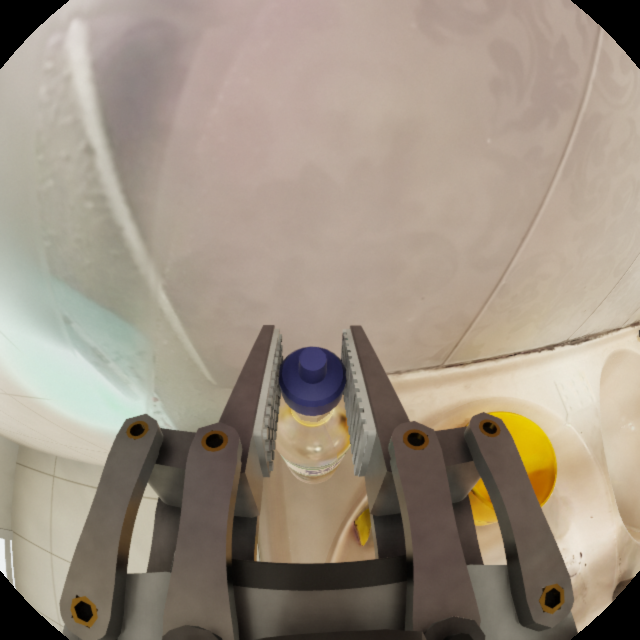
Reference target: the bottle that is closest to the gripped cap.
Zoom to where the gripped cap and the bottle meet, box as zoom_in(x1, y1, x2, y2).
zoom_in(260, 330, 370, 440)
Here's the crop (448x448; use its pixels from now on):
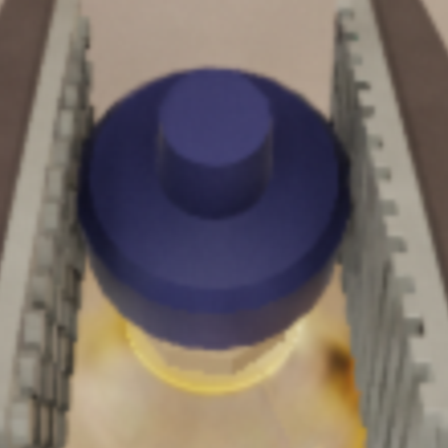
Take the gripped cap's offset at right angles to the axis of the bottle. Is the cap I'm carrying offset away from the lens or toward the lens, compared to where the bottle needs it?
It's offset toward the lens.
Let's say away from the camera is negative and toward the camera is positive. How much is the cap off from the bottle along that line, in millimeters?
+3.7 mm
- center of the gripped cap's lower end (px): [213, 229]
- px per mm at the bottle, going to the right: 8.6
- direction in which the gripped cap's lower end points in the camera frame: [-0.03, 0.62, 0.79]
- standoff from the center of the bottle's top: 22.8 mm
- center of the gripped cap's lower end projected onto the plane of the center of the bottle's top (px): [214, 310]
